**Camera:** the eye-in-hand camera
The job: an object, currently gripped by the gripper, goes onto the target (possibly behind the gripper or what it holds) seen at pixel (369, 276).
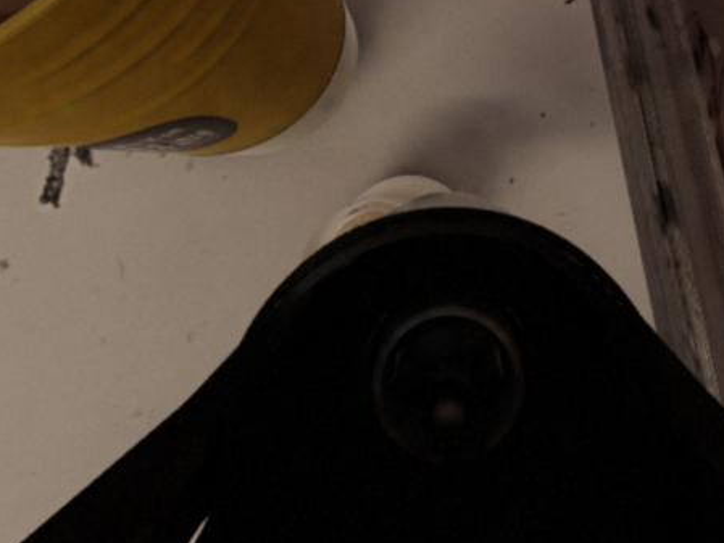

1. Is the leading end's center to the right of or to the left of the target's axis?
Right
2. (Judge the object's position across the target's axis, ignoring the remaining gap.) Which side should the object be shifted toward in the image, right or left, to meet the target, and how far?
Left, 21.9 mm
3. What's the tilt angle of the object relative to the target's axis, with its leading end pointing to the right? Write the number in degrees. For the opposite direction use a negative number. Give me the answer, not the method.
-2
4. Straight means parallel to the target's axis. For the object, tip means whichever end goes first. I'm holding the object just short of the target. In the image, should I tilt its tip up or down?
Down
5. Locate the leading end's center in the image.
(448, 280)
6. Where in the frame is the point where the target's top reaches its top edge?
(373, 200)
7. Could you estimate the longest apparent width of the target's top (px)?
159 px
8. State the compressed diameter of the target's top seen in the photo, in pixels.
143 px
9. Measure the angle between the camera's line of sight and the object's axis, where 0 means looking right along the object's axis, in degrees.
22°
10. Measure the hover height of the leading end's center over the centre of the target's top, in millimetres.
5.2 mm
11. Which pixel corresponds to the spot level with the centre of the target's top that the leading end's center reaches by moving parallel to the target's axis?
(449, 277)
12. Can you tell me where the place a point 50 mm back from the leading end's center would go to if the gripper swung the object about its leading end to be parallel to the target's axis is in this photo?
(436, 348)
